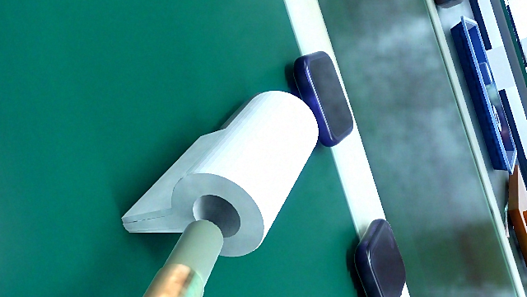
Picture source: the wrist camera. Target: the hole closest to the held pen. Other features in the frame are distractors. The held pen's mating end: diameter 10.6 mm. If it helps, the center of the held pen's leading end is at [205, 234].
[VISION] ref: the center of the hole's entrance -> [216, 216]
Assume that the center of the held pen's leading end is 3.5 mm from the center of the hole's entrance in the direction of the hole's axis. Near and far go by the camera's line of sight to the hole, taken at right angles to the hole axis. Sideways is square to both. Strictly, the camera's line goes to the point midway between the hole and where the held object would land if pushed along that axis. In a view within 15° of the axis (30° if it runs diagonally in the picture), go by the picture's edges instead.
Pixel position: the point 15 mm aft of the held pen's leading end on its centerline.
[184, 274]
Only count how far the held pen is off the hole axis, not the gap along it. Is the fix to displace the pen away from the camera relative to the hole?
No
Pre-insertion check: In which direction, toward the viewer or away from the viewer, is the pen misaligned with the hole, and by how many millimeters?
Away from the viewer, 3.5 mm
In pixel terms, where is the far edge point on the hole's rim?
[205, 231]
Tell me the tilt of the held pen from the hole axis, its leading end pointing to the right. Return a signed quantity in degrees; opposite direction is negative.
-5
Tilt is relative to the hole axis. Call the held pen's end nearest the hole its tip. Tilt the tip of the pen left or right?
Right
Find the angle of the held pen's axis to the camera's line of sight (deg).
39°
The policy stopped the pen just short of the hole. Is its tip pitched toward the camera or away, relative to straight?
Its tip is pitched away from the camera.
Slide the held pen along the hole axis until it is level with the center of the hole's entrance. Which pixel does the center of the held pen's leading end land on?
[211, 225]
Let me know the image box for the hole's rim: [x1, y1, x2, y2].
[192, 194, 240, 237]
